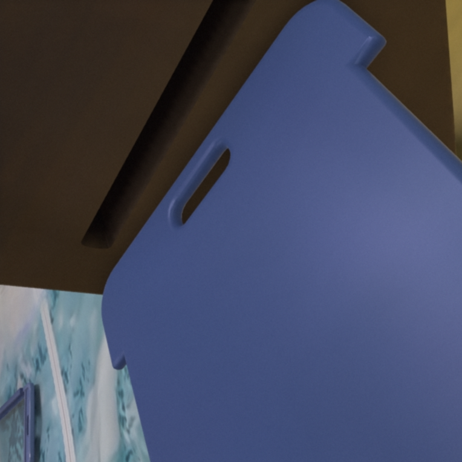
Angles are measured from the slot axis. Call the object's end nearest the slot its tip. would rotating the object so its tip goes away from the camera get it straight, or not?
no
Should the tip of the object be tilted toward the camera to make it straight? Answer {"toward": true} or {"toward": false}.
{"toward": true}
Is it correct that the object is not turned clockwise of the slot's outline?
No
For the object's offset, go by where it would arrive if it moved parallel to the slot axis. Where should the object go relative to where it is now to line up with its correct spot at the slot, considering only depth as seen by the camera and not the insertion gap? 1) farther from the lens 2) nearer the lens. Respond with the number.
1
